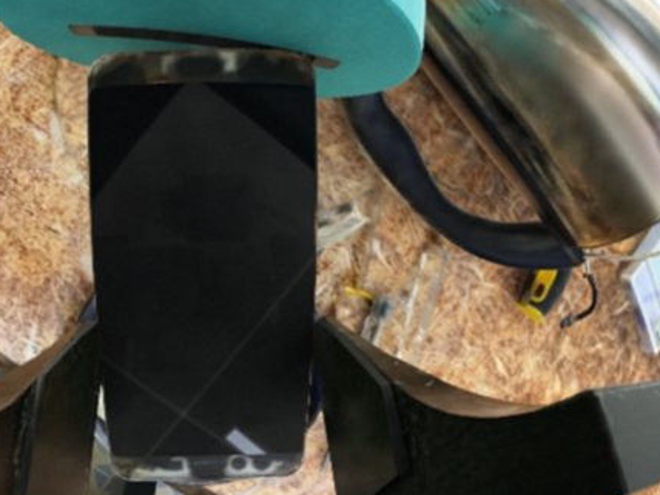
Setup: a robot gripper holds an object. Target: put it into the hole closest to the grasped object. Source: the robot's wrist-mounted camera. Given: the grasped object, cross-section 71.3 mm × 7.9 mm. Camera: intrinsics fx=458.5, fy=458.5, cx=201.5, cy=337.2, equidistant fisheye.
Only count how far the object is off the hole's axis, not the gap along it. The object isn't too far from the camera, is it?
No, it isn't.
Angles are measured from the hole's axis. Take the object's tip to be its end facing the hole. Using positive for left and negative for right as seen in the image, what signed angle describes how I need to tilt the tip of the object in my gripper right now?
-9.5°
